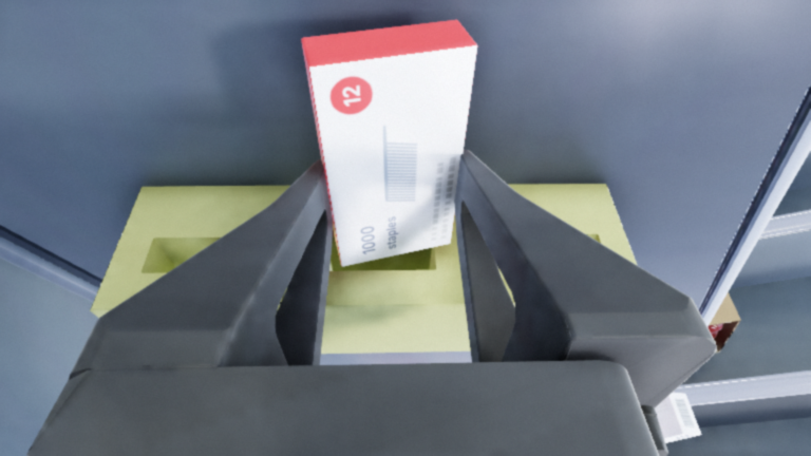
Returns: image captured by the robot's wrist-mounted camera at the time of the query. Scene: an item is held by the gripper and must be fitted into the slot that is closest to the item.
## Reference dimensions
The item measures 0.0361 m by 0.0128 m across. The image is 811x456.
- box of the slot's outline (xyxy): [321, 235, 436, 271]

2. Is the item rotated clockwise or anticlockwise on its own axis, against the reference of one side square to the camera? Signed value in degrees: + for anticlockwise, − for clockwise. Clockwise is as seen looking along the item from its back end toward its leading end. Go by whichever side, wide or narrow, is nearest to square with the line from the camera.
14
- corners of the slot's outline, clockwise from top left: [325, 236], [433, 235], [436, 269], [321, 271]

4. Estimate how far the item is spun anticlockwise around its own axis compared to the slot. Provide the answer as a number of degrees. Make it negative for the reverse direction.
14

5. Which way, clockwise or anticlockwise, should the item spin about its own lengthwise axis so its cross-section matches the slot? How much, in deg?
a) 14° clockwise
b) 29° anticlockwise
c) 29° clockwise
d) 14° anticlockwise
a
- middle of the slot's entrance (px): [379, 252]
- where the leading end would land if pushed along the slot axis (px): [392, 246]
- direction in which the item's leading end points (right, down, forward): [-0.01, 0.66, 0.75]

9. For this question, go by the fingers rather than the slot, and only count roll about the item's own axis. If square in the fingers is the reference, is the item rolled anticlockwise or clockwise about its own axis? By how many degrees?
14° anticlockwise

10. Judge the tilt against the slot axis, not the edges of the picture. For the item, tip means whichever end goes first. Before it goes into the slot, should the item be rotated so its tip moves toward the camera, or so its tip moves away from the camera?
It should be rotated so its tip moves away from the camera.
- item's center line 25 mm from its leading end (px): [391, 185]

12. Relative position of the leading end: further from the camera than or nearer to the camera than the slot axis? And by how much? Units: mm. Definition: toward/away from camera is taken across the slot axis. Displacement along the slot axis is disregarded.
2.3 mm further
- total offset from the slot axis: 4.9 mm
